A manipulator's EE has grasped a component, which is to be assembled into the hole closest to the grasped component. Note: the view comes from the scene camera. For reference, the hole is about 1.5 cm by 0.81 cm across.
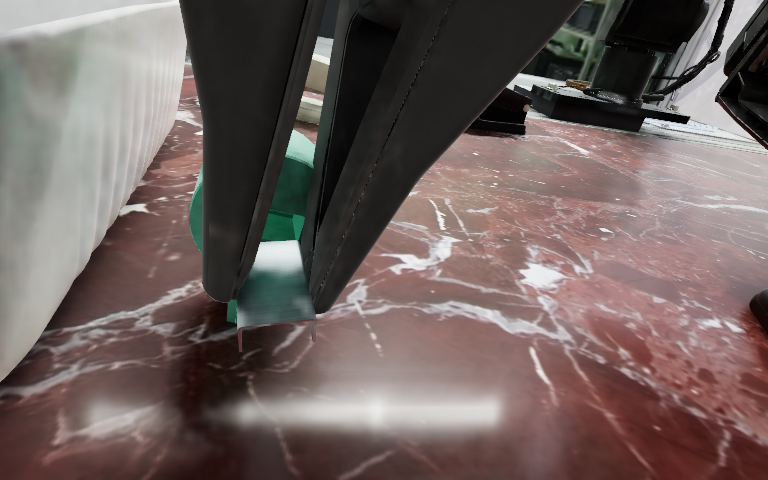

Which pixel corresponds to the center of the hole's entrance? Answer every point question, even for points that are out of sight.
(269, 224)
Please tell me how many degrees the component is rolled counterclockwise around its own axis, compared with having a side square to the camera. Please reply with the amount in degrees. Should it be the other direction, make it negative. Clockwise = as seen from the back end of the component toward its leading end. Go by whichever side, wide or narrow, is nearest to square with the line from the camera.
-4.4
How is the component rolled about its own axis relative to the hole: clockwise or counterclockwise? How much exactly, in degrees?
Counterclockwise, 15.3°
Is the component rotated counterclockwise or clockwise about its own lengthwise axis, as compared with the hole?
Counterclockwise
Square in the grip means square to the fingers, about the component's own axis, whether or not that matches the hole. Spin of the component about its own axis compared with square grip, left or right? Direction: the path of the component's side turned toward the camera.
Left
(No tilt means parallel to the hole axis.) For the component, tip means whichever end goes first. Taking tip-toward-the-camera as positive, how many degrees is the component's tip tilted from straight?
4.7 degrees
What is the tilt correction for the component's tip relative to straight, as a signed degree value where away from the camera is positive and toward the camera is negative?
+4.7°
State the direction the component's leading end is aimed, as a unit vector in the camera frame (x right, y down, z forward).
[-0.29, -0.58, 0.76]
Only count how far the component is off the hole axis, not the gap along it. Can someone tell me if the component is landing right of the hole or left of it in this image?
It's landing left of it.
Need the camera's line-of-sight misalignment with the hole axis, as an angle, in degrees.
28.8°
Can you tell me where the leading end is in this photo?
(268, 253)
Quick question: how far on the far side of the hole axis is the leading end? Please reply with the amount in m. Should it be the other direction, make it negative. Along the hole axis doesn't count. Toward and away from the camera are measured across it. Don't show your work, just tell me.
0.0016
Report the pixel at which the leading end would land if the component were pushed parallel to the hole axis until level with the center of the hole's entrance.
(267, 230)
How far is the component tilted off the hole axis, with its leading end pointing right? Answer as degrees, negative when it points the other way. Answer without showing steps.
-2.3
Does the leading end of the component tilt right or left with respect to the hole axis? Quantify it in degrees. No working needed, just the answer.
Left, 2.3°
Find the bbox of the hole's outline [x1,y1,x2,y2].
[232, 201, 306, 245]
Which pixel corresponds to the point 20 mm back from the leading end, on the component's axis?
(276, 321)
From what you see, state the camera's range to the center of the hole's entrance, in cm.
9.8 cm
